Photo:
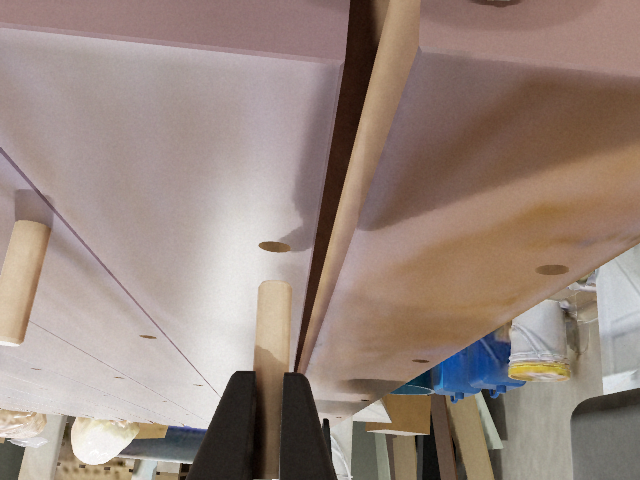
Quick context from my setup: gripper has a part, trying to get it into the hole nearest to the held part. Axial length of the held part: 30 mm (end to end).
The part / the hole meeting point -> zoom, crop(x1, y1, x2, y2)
crop(130, 160, 450, 480)
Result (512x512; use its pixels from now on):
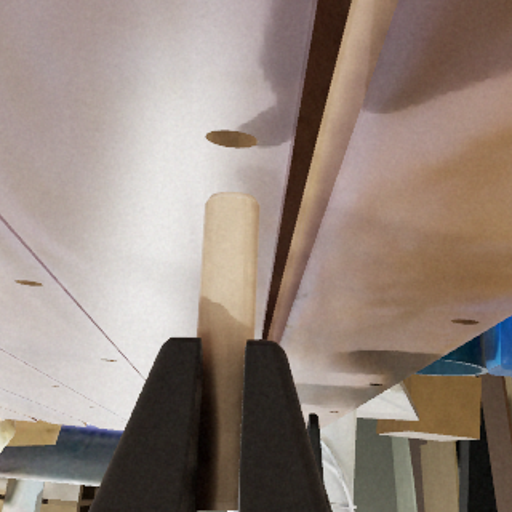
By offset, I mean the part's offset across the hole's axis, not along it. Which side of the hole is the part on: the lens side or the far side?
the far side
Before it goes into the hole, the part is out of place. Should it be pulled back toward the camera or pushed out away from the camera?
Pulled back
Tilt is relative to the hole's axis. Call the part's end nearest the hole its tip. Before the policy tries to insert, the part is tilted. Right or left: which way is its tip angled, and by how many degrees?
Left, 4 degrees
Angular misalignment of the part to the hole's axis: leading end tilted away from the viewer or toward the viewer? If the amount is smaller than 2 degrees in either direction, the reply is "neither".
neither
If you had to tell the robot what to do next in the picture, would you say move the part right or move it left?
I'd say move it left.
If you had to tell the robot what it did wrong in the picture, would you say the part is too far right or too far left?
I'd say it's too far right.
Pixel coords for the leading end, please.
x=232, y=198
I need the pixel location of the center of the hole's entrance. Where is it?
x=231, y=139
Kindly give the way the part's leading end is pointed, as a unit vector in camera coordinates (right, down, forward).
[0.02, -0.93, 0.36]
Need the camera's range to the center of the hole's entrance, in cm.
10.1 cm
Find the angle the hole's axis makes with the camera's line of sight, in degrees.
71 degrees
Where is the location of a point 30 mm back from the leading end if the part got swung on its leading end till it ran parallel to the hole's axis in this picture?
x=196, y=509
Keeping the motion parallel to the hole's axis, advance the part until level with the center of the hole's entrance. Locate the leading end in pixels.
x=238, y=149
